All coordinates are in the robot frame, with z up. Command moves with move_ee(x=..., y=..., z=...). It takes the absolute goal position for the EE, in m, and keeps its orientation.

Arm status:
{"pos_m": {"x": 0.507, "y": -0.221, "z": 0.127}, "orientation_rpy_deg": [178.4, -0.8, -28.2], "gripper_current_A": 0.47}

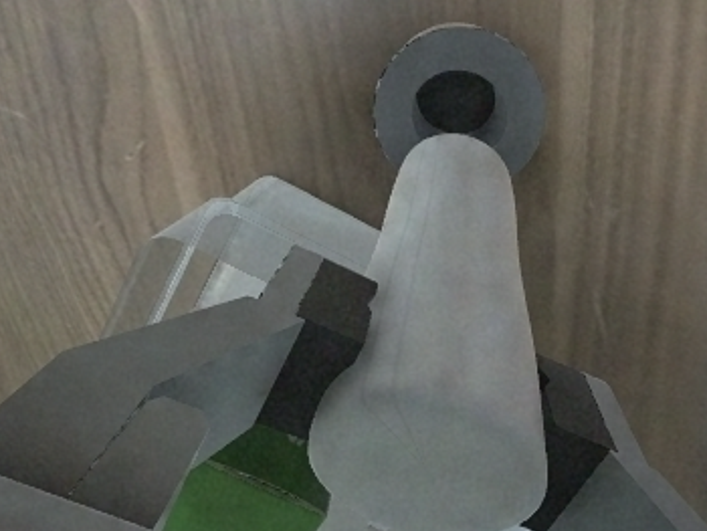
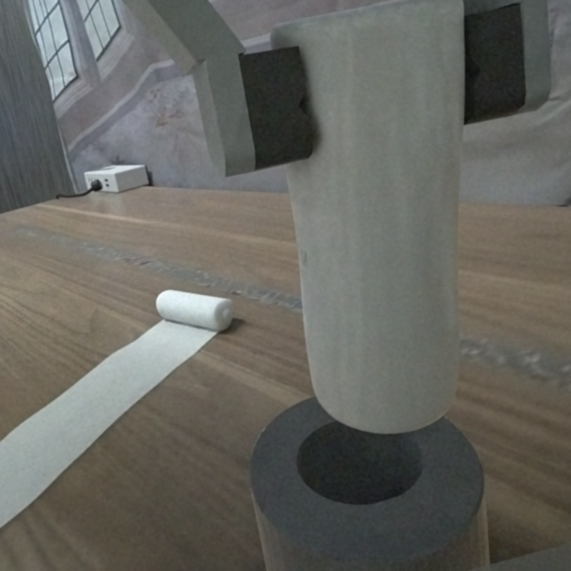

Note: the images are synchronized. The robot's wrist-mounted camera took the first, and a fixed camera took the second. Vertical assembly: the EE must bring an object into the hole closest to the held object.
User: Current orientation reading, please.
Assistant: [178.4, -0.8, -28.2]
